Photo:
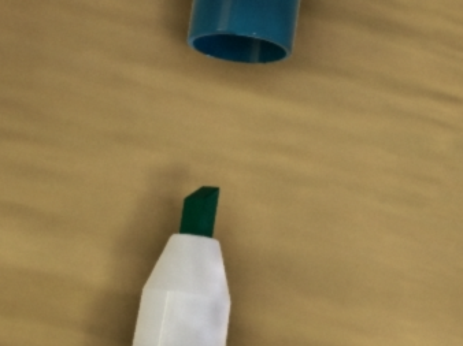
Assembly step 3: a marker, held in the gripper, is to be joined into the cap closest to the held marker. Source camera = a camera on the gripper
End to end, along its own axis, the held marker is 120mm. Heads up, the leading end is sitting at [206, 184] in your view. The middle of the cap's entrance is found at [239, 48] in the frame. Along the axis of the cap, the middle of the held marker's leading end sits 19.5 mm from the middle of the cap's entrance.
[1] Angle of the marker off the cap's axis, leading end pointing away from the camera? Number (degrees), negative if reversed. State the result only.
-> 1

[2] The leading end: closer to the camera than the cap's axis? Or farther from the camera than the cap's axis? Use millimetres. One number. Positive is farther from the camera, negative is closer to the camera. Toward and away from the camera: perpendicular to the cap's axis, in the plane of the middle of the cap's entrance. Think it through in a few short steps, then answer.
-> Leading end at [206, 184], cap at [239, 48]
Gap along the axis ≈ 19.5 mm
Pushed straight in, it lands at [227, 42]
Its miss has a component of 4.4 px closer to the camera
Scale that way ≈ 2.06 px/mm
Offset = 4.4 / 2.06 = 2.1 mm
Final answer: -2.1

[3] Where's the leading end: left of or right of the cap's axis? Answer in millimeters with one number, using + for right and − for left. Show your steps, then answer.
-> Leading end at [206, 184], cap at [239, 48]
Gap along the axis ≈ 19.5 mm
Pushed straight in, it lands at [227, 42]
Its miss has a component of 12.7 px left
Scale that way ≈ 7.3 px/mm
Offset = 12.7 / 7.3 = 1.7 mm
Final answer: -1.7

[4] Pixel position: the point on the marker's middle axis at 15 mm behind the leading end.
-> [190, 292]

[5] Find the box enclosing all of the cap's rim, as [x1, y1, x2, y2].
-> [192, 34, 286, 62]

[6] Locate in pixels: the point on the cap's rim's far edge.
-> [237, 61]

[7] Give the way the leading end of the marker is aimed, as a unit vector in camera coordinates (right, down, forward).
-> [0.15, -0.99, 0.00]

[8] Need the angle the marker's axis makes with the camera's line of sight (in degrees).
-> 81

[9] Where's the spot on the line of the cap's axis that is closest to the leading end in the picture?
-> [218, 188]

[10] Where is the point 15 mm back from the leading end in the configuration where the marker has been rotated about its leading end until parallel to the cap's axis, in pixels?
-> [190, 292]

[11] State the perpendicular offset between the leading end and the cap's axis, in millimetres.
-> 2.8
